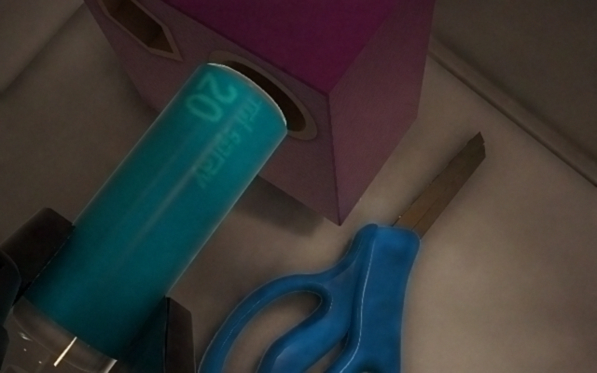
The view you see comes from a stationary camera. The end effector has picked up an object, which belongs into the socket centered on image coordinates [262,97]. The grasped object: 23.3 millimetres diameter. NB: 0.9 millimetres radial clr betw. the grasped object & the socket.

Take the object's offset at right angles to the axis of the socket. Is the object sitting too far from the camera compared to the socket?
No
